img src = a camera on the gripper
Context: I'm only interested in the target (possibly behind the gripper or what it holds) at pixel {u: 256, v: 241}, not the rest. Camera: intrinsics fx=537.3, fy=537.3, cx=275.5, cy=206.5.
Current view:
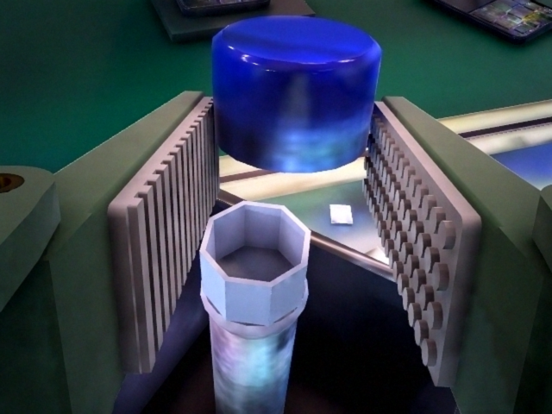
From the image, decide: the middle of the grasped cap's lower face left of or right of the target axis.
Right
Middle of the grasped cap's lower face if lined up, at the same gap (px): (260, 152)
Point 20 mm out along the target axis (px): (258, 184)
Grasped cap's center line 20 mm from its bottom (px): (296, 44)
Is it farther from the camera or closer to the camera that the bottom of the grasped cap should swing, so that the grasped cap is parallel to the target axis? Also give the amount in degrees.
Farther, 12 degrees
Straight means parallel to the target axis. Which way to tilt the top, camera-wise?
Toward the camera.
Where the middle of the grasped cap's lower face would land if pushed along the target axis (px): (282, 221)
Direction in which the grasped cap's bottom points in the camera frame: [-0.05, 0.82, 0.57]
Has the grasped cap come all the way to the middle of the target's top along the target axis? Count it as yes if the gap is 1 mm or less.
No
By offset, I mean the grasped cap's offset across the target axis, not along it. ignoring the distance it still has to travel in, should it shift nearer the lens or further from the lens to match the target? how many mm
nearer the lens, 7.2 mm
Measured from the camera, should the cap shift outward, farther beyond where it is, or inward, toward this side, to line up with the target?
Inward
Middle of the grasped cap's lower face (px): (290, 133)
